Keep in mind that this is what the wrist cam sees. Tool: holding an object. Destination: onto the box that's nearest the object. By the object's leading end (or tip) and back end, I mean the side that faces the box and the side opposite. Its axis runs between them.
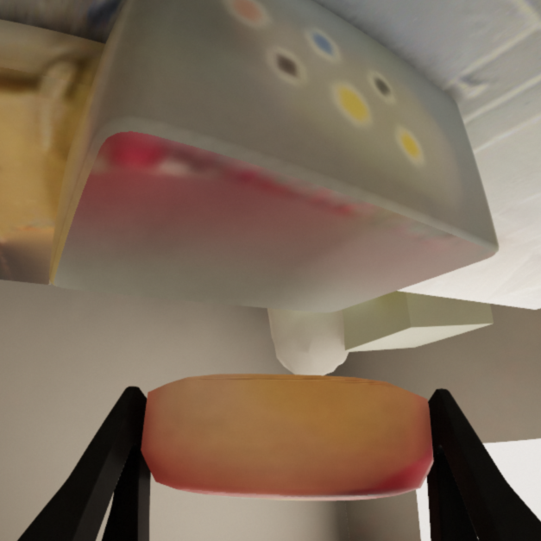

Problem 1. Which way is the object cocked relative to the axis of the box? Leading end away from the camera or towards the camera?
Away

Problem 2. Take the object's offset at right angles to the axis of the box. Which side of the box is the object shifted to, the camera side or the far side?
The far side, 34 mm.

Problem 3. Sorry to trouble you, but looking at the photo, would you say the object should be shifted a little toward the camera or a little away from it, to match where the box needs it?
toward

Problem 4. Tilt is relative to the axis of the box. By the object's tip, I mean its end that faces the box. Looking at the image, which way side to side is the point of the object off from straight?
Right

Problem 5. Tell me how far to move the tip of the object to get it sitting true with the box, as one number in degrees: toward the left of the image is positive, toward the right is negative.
7°
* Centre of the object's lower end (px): [291, 428]
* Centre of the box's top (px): [276, 267]
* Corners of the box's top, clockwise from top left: [103, 114], [506, 253], [330, 314], [47, 288]
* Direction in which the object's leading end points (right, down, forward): [-0.01, -0.87, 0.50]
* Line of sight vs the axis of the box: 71 deg
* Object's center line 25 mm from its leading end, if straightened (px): [298, 489]
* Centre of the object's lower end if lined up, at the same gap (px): [291, 434]
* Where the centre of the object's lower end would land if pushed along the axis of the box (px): [278, 294]
